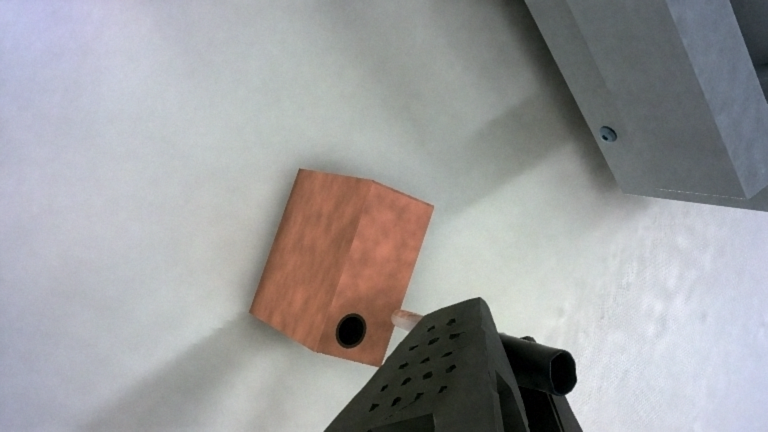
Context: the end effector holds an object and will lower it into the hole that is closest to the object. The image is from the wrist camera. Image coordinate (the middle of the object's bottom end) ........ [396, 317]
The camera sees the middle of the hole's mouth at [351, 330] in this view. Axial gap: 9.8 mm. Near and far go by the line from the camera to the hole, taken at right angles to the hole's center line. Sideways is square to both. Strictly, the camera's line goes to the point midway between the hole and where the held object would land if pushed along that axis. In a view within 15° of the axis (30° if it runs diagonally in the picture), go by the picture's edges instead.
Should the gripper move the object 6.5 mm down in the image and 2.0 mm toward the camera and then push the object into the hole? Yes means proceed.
No. Swing the object's tail end 5 degrees down in the image, pivoting on its leading end. Then make that move, and push it straight in.

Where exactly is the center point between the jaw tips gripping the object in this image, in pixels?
[482, 328]

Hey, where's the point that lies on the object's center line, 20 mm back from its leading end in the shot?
[461, 336]

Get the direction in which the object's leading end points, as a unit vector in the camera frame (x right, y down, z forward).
[-0.58, -0.06, 0.81]

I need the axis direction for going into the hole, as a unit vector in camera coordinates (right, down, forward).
[-0.54, -0.12, 0.84]

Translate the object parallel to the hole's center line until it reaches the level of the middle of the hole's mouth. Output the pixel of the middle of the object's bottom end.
[370, 306]

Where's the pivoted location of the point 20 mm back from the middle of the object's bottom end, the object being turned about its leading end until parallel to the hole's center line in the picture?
[456, 343]

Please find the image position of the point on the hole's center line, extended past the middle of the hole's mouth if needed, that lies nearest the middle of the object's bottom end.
[375, 343]
